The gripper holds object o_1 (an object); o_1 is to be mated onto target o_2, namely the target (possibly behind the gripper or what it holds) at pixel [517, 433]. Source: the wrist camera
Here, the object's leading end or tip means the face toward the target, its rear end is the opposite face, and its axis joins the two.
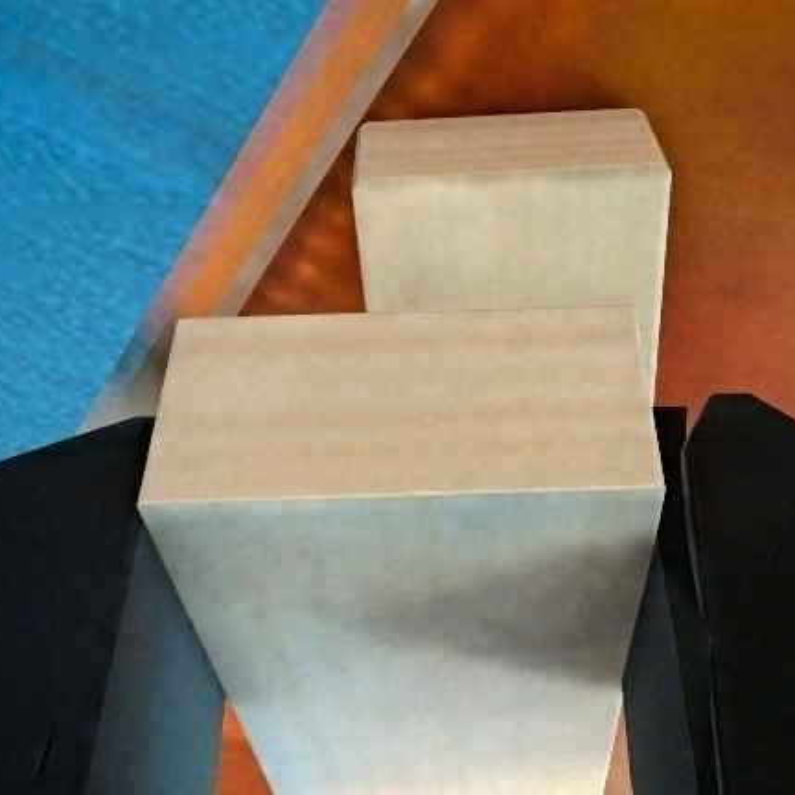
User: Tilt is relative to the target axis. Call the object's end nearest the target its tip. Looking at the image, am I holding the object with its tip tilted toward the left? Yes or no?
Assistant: No

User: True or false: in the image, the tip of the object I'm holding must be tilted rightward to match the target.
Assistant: False

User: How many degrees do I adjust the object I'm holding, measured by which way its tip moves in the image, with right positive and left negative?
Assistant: -2°

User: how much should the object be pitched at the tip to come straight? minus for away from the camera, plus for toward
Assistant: -13°

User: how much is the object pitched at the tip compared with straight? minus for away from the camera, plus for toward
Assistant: +13°

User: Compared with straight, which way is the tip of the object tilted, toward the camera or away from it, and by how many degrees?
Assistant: Toward the camera, 13°

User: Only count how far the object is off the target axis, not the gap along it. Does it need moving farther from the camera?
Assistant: Yes.

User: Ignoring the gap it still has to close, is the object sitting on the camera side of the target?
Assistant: Yes

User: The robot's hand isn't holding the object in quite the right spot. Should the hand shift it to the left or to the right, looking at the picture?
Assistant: It should shift it to the right.
